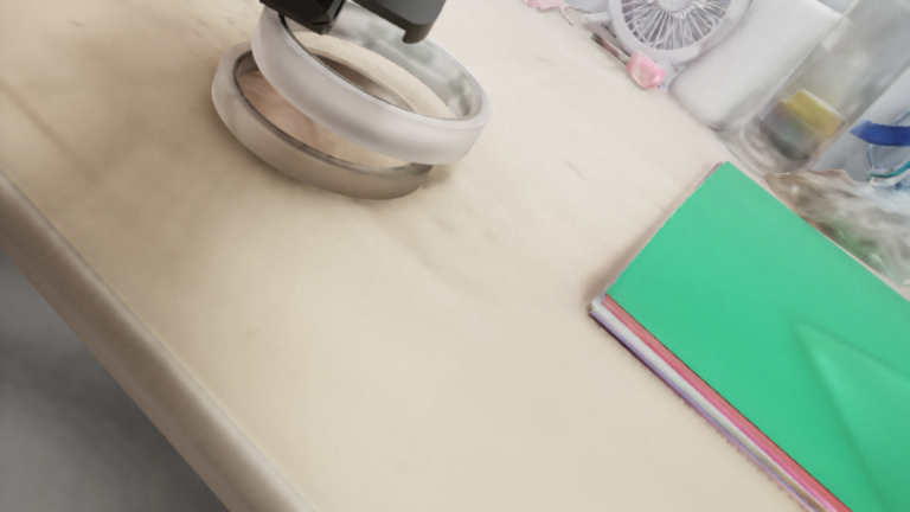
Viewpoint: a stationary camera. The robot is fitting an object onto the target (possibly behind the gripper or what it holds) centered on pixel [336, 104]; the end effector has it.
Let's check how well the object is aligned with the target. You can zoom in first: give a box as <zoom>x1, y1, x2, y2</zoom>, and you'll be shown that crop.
<zoom>150, 0, 580, 430</zoom>
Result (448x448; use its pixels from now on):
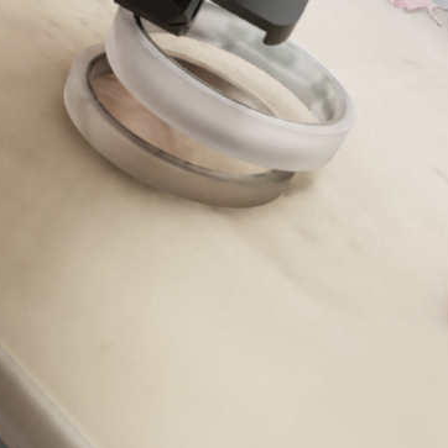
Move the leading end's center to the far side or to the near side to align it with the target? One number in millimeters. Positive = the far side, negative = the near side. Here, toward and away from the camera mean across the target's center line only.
-12.9
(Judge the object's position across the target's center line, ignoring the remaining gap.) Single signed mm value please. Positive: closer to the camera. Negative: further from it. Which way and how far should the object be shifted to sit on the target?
12.9
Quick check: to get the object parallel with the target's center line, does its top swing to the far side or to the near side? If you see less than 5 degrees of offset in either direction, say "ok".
ok
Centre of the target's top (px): [194, 109]
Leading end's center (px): [228, 93]
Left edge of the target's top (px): [78, 52]
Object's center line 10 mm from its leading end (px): [239, 70]
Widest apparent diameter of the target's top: 250 px
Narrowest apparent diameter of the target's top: 107 px
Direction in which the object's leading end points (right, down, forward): [-0.47, 0.71, 0.53]
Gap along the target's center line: 5.8 mm
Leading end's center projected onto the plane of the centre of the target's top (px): [222, 106]
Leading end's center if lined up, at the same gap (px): [200, 95]
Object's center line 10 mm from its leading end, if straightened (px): [239, 70]
